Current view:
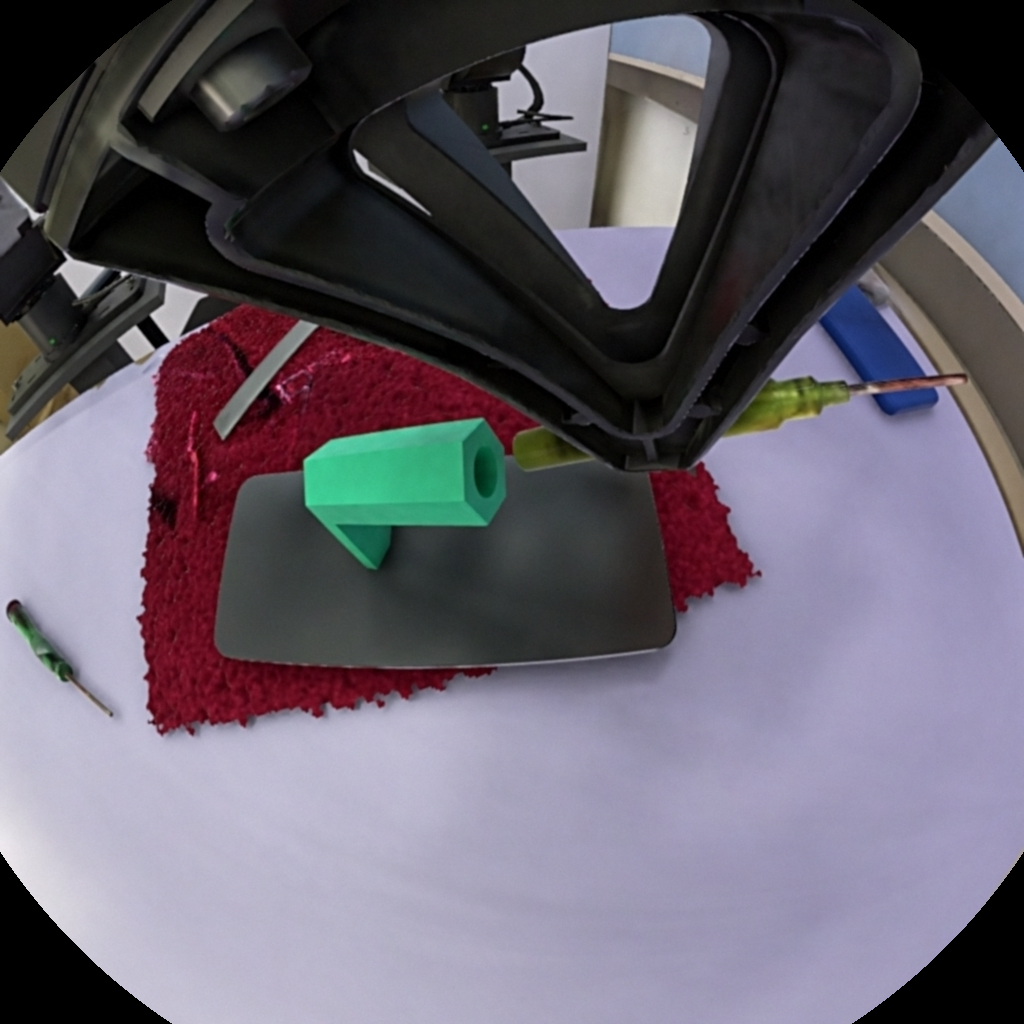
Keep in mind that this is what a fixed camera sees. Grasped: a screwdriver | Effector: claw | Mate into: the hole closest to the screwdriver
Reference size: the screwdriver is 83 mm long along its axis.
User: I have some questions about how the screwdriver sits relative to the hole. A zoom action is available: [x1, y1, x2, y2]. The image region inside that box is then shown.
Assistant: [450, 390, 580, 520]
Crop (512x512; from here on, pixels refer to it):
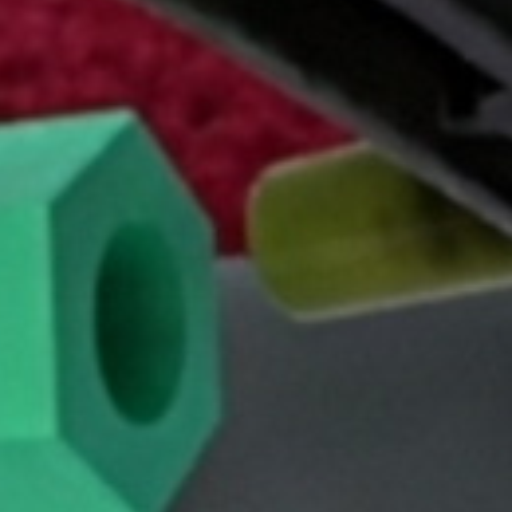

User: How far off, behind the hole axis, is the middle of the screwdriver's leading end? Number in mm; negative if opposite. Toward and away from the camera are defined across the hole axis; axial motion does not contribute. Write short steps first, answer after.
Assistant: Leading end at (289, 243), hole at (142, 321)
Gap along the axis ≈ 6.2 mm
Pushed straight in, it lands at (178, 251)
Its miss has a component of 40.6 px away from the viewer
Scale that way ≈ 8.67 px/mm
Offset = 40.6 / 8.67 = 4.7 mm
=> 4.7

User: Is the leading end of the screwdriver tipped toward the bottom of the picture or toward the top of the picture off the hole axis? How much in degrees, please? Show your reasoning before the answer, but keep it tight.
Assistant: Leading end at (289, 243)
10 mm back along its center line: (464, 205)
If it were straight, that would be at (482, 231)
The difference has a component of 26.3 px toward the top of the picture
At about 20.97 px/mm, that's 26.3 / 20.97 = 1.3 mm
Its rear end leans asin(1.3 / 10) = 7° that way, so its leading end points toward the bottom of the picture
=> 7° down

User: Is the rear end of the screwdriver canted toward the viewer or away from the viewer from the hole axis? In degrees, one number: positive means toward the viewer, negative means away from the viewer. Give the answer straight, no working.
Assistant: 12
